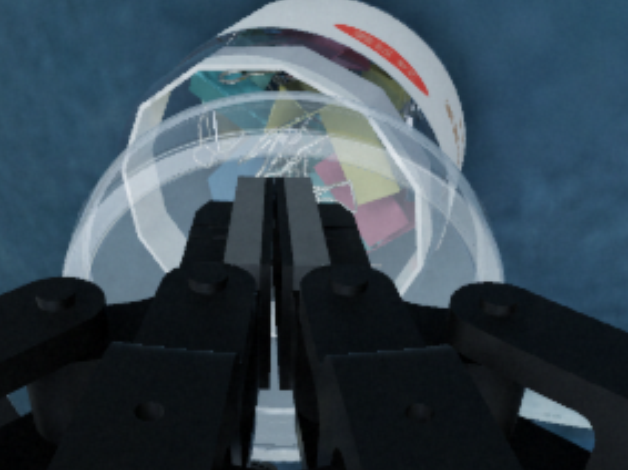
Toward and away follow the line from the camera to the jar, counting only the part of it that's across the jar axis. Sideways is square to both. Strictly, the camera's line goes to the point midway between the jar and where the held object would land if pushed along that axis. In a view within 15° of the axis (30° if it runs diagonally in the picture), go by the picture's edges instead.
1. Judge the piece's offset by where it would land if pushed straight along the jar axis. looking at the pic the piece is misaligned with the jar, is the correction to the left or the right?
to the left

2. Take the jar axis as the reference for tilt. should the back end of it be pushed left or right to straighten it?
left

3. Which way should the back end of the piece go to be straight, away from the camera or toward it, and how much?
Away from the camera, 10 degrees.

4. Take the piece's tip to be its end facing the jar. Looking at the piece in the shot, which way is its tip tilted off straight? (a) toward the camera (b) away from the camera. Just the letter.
b

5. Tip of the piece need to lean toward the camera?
Yes
